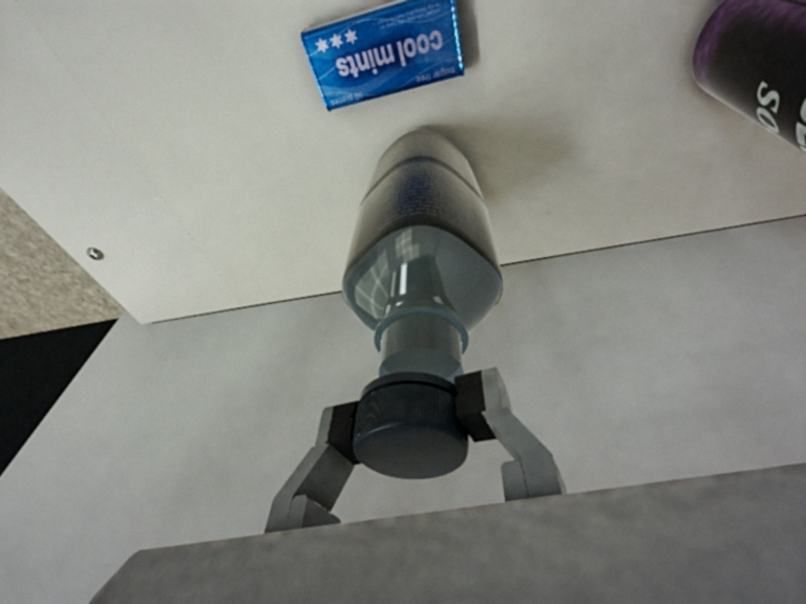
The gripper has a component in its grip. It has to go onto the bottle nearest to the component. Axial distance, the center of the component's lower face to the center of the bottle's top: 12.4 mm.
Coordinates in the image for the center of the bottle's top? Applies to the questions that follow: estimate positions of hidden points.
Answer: (420, 375)
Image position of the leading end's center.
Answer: (412, 405)
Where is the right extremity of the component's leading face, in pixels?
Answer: (466, 407)
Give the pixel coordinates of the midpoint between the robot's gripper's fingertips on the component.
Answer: (412, 393)
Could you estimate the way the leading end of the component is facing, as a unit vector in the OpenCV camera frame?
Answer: [0.05, -0.67, 0.74]
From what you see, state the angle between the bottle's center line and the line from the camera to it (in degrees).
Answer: 55
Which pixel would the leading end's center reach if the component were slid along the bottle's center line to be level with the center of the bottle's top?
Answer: (412, 376)
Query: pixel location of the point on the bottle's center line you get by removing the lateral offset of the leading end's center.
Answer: (420, 403)
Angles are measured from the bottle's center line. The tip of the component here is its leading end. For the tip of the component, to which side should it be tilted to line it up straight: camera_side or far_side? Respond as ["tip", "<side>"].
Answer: ["tip", "camera_side"]
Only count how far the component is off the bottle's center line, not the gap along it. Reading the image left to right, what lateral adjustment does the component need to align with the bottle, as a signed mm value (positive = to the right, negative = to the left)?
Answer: +3.1 mm
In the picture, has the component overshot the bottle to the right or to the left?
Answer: It has overshot to the left.
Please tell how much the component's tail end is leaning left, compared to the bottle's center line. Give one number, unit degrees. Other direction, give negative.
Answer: 1
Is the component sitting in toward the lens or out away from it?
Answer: out
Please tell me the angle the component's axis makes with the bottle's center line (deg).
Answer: 2
